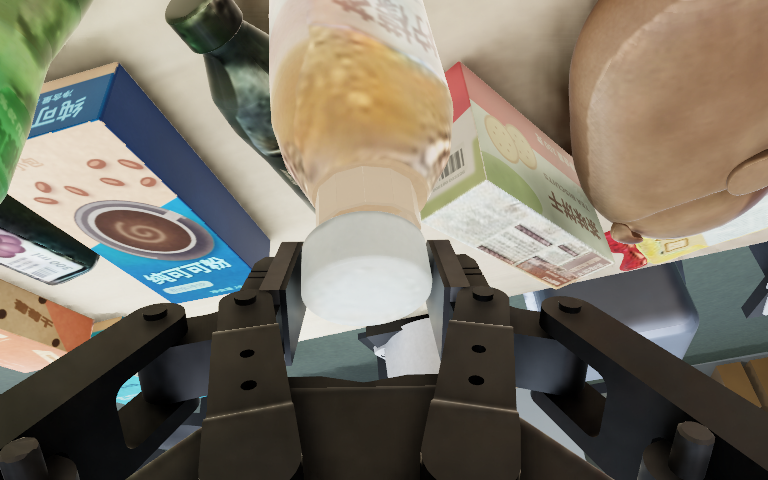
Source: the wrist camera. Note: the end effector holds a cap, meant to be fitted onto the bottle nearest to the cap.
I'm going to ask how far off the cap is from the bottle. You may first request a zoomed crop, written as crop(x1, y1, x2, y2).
crop(280, 140, 480, 340)
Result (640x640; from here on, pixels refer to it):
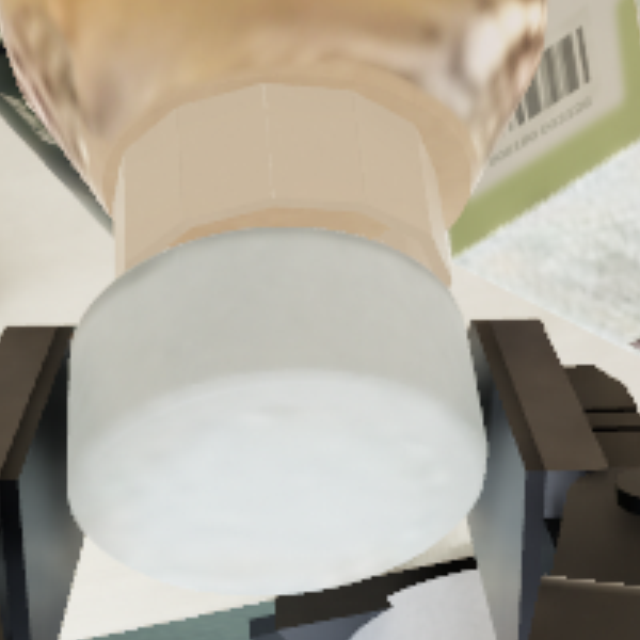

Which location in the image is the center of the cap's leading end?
(268, 353)

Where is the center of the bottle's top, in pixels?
(284, 298)

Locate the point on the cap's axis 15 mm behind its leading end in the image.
(279, 482)

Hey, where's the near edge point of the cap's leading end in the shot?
(257, 222)

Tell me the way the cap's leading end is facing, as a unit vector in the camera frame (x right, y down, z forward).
[-0.09, -0.79, 0.61]

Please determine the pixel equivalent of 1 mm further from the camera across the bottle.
5.5

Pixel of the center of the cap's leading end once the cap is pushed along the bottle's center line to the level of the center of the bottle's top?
(265, 311)

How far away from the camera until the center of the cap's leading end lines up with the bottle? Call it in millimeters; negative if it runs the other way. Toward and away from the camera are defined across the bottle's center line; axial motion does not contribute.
-2

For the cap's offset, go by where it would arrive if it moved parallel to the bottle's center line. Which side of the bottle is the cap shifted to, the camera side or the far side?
The far side, 2 mm.

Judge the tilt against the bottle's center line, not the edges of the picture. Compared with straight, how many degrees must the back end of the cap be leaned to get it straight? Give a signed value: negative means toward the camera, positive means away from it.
+5°

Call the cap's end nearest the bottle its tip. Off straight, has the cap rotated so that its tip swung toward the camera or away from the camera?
Away from the camera
